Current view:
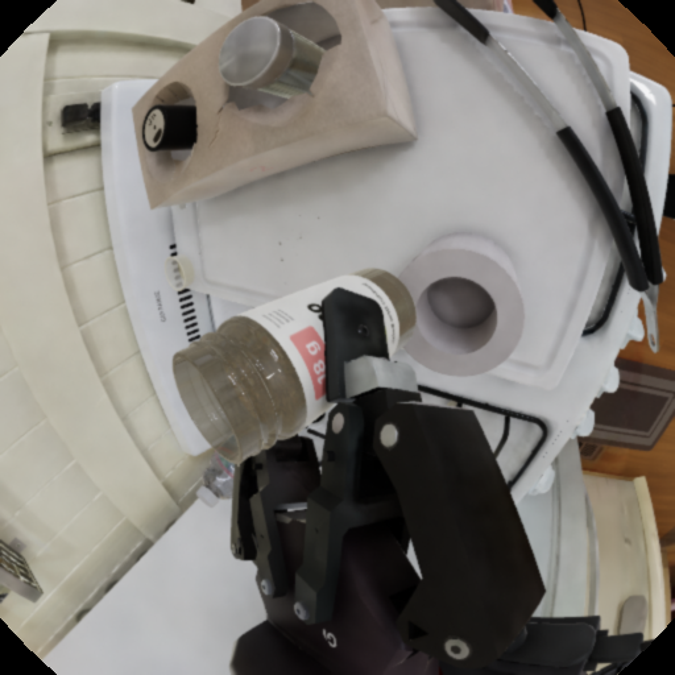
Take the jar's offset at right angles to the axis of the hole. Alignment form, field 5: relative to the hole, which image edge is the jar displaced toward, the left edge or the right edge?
Left edge
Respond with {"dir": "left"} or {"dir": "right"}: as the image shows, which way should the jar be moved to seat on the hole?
{"dir": "right"}
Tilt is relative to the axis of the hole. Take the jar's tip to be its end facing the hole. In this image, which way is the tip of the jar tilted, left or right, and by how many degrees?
Right, 12 degrees
